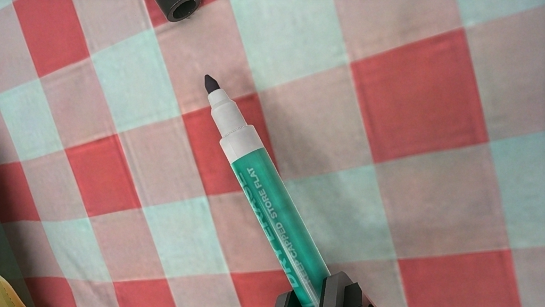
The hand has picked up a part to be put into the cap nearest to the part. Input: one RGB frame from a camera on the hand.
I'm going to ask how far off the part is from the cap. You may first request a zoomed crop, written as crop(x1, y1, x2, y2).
crop(70, 0, 280, 210)
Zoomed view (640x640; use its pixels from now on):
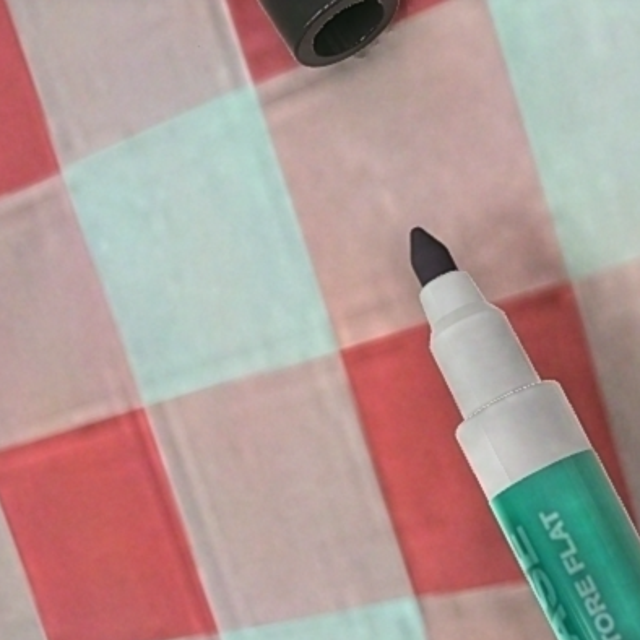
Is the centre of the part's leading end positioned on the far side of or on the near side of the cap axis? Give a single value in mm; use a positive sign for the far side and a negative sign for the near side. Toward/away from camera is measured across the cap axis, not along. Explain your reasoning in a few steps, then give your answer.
Leading end at (414, 228), cap at (348, 28)
Gap along the axis ≈ 28.7 mm
Pushed straight in, it lands at (290, 46)
Its miss has a component of 18.0 px to the near side
Scale that way ≈ 3.42 px/mm
Offset = 18.0 / 3.42 = 5.3 mm
Final answer: -5.3
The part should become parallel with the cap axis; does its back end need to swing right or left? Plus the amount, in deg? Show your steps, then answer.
Leading end at (414, 228)
50 mm back along its center line: (591, 573)
If it were straight, that would be at (632, 548)
The difference has a component of 46.3 px left
At about 7.88 px/mm, that's 46.3 / 7.88 = 5.9 mm
Its back end leans asin(5.9 / 50) = 7° that way, so its leading end points right
Final answer: 7° right
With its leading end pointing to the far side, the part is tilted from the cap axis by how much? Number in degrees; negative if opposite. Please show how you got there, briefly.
If it were straight, the part would be seen about 75° from end-on
It's seen about 70° from end-on
Its back end leans 75 - 70 = 5° to the near side, so its leading end points to the far side
Final answer: 5
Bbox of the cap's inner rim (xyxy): [313, 0, 383, 56]
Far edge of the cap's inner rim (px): (357, 43)
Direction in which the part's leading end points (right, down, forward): [-0.46, -0.88, 0.10]
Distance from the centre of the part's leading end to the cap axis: 9.2 mm
